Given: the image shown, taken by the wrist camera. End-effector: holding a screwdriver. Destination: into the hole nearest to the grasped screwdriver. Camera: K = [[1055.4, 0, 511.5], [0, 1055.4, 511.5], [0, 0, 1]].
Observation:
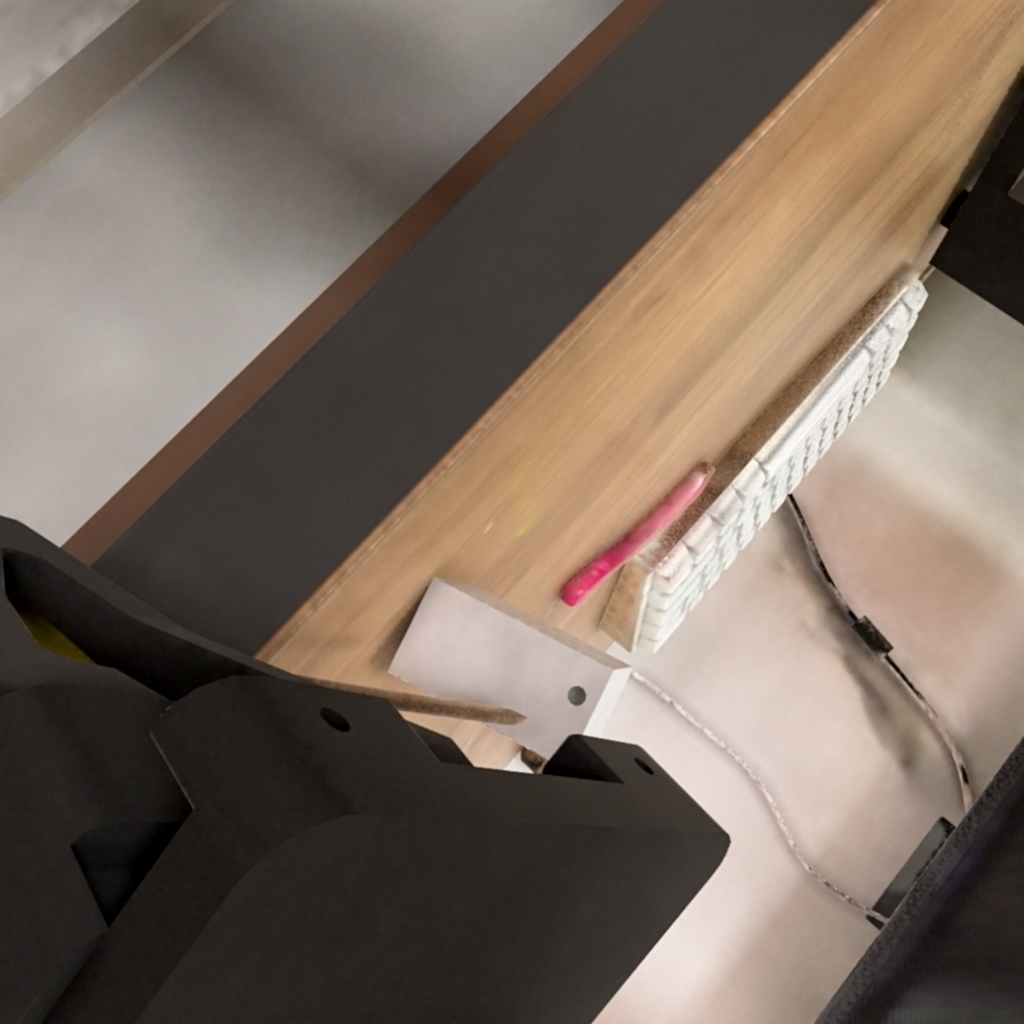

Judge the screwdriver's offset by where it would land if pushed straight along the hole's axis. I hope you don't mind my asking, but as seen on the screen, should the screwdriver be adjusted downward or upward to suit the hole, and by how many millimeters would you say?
Upward, 5 mm
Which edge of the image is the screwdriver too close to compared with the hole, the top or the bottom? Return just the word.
bottom
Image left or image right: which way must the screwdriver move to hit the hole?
Image right
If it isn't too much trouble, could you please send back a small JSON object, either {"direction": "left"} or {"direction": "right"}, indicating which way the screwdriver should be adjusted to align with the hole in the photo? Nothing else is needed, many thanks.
{"direction": "right"}
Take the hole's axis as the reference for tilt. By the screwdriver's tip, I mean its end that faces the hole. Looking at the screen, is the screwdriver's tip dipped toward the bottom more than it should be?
Yes
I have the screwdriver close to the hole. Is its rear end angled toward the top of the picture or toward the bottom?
Top
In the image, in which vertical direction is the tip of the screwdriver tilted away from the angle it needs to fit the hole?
Down
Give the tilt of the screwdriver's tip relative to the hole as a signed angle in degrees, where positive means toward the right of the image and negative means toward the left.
+18°
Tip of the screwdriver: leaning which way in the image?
Right
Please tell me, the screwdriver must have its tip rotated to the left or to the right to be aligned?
To the left.
